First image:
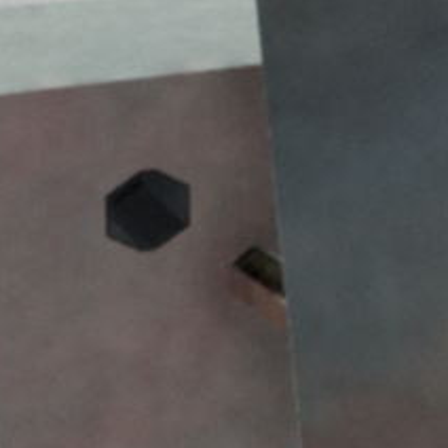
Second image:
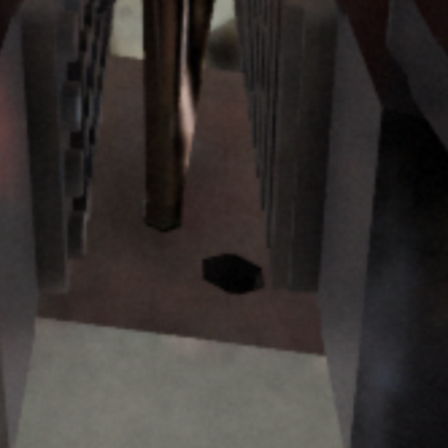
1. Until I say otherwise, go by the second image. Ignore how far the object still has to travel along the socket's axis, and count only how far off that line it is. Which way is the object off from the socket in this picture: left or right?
left
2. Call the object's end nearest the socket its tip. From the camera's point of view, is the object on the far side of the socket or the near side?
The far side
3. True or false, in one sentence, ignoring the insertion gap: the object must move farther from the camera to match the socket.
False, it must not move farther from the camera.
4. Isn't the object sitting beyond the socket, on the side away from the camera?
Yes
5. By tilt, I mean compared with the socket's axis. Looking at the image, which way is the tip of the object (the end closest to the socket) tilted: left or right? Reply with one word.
right
